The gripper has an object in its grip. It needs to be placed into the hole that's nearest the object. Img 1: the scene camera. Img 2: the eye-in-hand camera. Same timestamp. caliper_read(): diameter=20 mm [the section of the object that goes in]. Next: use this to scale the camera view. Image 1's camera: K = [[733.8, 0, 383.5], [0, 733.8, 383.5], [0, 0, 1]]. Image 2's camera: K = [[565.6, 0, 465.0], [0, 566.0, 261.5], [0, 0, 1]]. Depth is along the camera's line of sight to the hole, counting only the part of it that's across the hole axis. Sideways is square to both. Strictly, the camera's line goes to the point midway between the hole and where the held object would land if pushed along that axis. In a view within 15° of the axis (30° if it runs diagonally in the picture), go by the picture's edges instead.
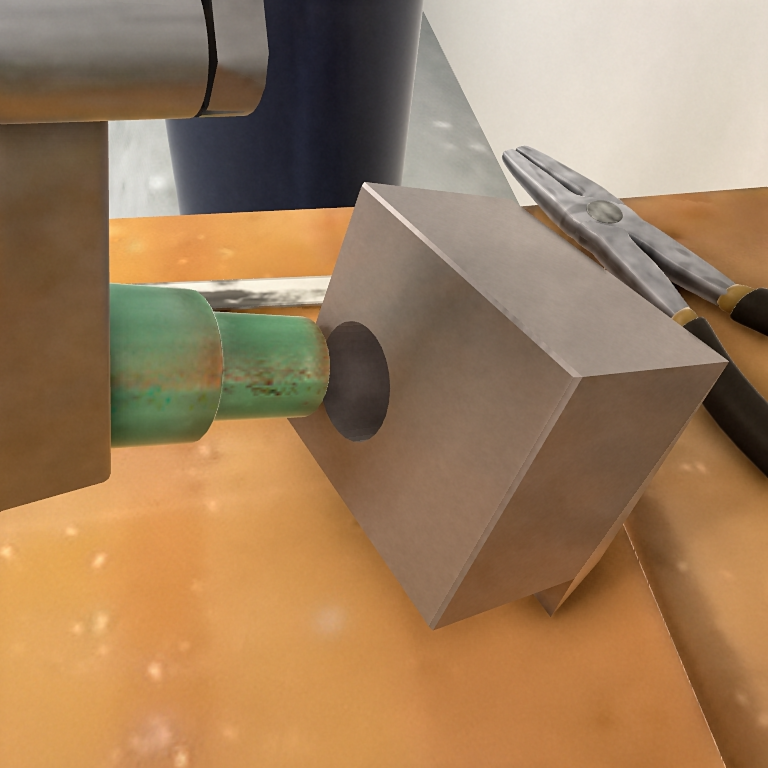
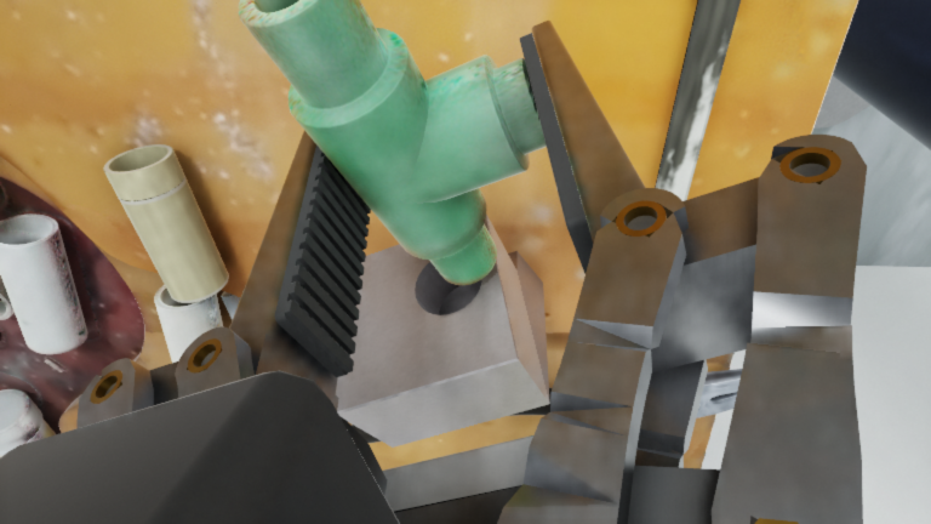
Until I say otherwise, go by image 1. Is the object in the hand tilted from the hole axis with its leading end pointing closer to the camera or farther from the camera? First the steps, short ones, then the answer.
If it were straight, the object would be seen about 59° from end-on
It's seen about 57° from end-on
Its rear end leans 59 - 57 = 2° closer to the camera, so its leading end points farther from the camera
Answer: Farther
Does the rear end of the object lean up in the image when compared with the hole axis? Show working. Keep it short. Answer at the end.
Leading end at (303, 366)
30 mm back along its center line: (157, 366)
If it were straight, that would be at (155, 377)
The difference has a component of 9.8 px up in the image
At about 5.76 px/mm, that's 9.8 / 5.76 = 1.7 mm
Its rear end leans asin(1.7 / 30) = 3° that way, so its leading end points down in the image
Answer: Yes
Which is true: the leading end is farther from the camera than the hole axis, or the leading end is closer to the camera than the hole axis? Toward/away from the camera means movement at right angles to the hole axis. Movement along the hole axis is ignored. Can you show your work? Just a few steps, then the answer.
Image 1: leading end at (303, 366), hole at (352, 381)
Image 2: leading end at (467, 258), hole at (448, 282)
Let g be the gap along the axis, d the offset away from image 1's camera, and s the offset downward in image 1
s ≈ -3.6 mm
In image 1 it looks 9.6 mm out along the axis: 0.82 g + 0.57 d + 0.01 s = 9.6
In image 2 it looks 9.7 mm across the axis (right is positive): 0.96 d - 0.29 s = 9.7
Solving: g = 5.5 mm, d = 9.0 mm
Answer: Farther
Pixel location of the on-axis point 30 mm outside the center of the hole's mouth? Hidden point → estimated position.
(207, 394)
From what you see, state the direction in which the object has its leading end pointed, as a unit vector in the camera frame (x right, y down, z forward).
[0.77, -0.01, 0.64]
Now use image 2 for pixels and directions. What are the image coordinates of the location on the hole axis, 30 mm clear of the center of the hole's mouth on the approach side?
(409, 231)
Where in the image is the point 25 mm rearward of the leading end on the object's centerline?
(439, 216)
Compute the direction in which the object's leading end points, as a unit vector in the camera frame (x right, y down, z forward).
[0.32, 0.46, 0.83]
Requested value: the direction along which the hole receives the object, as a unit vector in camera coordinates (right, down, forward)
[0.34, 0.51, 0.79]
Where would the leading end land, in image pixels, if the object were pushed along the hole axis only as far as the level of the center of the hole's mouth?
(473, 266)
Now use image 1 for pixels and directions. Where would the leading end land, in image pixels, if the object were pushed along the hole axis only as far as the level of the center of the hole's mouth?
(325, 365)
